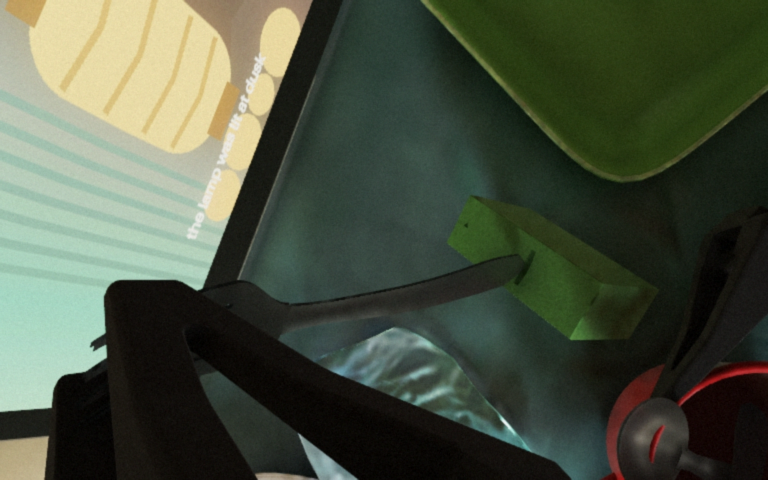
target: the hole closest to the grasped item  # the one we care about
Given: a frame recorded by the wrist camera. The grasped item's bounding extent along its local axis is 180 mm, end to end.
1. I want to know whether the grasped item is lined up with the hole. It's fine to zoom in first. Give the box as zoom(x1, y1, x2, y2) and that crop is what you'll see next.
zoom(450, 210, 580, 340)
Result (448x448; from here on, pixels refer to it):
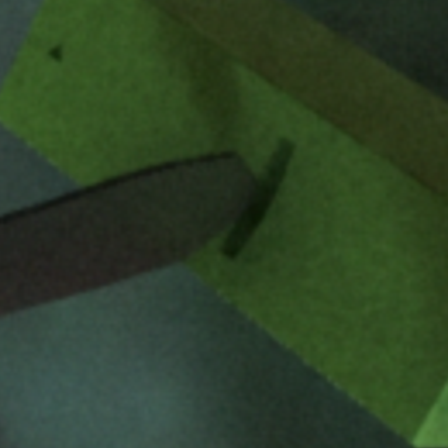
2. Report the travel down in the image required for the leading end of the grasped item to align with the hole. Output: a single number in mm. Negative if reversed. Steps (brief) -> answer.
Leading end at (245, 200), hole at (259, 200)
Gap along the axis ≈ 3.3 mm
Pushed straight in, it lands at (261, 202)
Its miss has a component of 1.7 px down in the image
Scale that way ≈ 8.48 px/mm
Offset = 1.7 / 8.48 = 0.2 mm
So: -0.2
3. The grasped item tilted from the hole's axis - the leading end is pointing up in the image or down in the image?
Up
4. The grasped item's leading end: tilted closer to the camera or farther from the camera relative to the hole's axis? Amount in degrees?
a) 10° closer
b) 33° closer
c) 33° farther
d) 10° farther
d
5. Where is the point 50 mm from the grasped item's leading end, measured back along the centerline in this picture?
(25, 247)
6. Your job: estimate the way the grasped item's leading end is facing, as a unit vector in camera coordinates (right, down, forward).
[0.61, -0.05, 0.79]
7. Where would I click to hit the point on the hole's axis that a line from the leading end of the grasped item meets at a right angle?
(243, 198)
